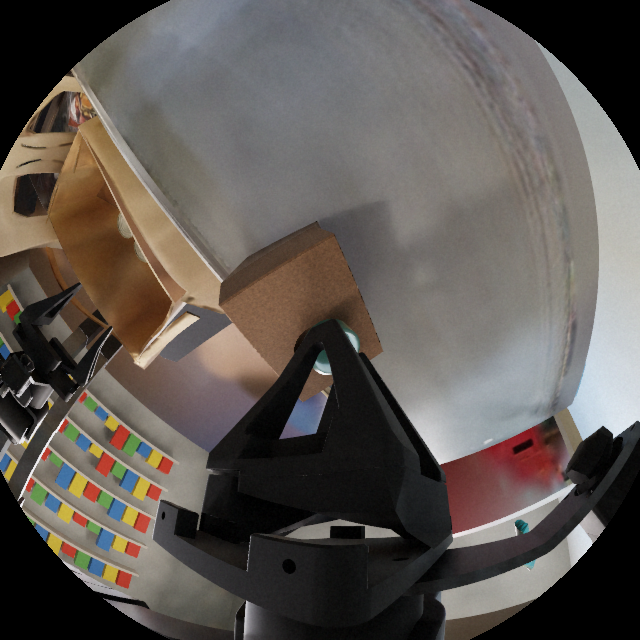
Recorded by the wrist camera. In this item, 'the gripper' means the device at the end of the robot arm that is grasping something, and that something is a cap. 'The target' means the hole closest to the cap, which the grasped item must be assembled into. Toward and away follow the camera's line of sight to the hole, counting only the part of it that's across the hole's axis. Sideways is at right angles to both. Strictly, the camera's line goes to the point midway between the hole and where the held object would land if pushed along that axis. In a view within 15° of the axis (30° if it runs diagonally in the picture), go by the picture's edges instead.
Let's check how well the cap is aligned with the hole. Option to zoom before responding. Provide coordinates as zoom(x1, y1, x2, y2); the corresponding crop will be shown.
zoom(260, 290, 370, 400)
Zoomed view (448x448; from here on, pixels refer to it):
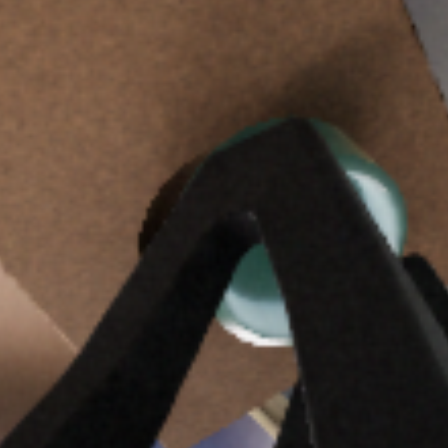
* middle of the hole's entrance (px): x=245, y=231

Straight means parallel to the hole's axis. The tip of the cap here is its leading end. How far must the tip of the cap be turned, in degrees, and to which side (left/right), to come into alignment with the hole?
4 degrees, right

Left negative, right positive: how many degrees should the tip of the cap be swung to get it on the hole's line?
4°
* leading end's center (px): x=274, y=212

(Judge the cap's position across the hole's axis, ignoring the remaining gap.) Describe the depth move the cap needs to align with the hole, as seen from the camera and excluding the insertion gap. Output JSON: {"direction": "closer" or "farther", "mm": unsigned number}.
{"direction": "farther", "mm": 2.2}

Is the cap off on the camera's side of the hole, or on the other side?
the camera's side
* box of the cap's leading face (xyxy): [175, 116, 367, 300]
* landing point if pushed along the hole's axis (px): x=267, y=202

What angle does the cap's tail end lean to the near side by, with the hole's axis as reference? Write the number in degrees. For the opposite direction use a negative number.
1
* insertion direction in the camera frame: [-0.33, -0.46, 0.83]
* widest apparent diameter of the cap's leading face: 210 px
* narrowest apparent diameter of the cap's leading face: 164 px
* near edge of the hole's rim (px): x=195, y=156

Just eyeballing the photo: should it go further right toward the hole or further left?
It should go further left.

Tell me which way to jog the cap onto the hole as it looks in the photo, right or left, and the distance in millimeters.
Left, 4.7 millimeters
